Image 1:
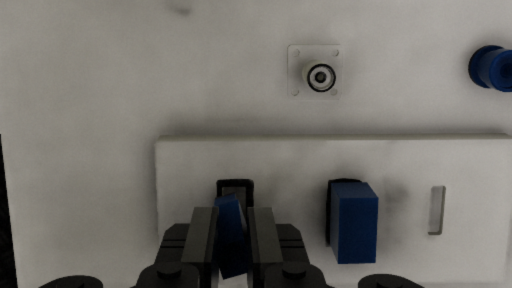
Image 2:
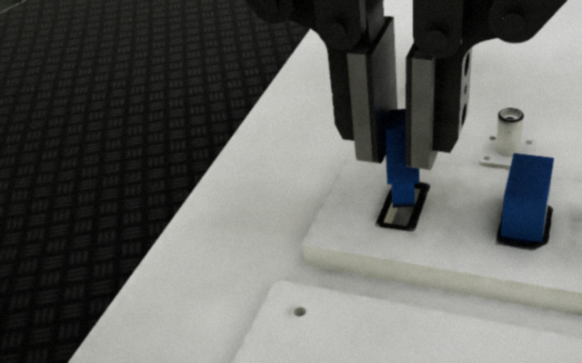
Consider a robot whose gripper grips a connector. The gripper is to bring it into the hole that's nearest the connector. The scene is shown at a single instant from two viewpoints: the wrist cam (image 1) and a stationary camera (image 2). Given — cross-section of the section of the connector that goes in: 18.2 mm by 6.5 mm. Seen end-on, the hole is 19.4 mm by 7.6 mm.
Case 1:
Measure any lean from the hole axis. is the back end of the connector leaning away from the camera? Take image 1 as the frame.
yes

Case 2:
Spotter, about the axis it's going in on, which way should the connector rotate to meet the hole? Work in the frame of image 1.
Clockwise

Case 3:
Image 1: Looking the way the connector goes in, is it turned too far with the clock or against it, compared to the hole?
Against it

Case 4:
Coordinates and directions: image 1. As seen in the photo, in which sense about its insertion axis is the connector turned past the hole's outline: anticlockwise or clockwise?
anticlockwise

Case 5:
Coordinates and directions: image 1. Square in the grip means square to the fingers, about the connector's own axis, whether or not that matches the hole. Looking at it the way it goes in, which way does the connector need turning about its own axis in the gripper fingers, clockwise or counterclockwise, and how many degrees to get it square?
17° clockwise

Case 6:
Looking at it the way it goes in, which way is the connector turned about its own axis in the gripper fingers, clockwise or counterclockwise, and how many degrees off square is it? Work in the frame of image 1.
17° counterclockwise

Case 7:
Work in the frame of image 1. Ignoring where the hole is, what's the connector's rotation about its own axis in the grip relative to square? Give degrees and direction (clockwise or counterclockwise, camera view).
17° counterclockwise
